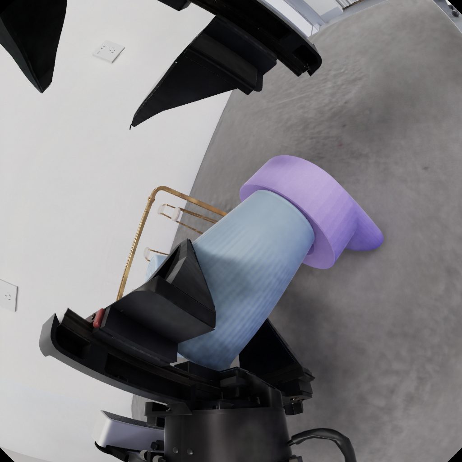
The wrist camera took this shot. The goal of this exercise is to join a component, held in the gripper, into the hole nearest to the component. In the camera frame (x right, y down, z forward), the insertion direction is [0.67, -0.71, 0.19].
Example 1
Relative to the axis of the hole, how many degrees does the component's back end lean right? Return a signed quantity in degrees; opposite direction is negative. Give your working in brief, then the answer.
Leading end at (283, 217)
50 mm back along its center line: (239, 268)
If it were straight, that would be at (238, 268)
The difference has a component of 0.8 px right
At about 1.43 px/mm, that's 0.8 / 1.43 = 0.6 mm
Its back end leans asin(0.6 / 50) = 1° that way, so its leading end points left
Answer: 1
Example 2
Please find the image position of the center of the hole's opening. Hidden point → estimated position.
(283, 230)
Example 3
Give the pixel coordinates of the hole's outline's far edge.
(276, 238)
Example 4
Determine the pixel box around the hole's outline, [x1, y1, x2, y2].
[255, 202, 314, 254]
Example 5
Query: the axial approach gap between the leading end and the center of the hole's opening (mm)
1.3
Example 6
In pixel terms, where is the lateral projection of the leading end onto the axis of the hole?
(282, 231)
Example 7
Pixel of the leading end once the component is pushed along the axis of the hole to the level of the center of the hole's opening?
(284, 216)
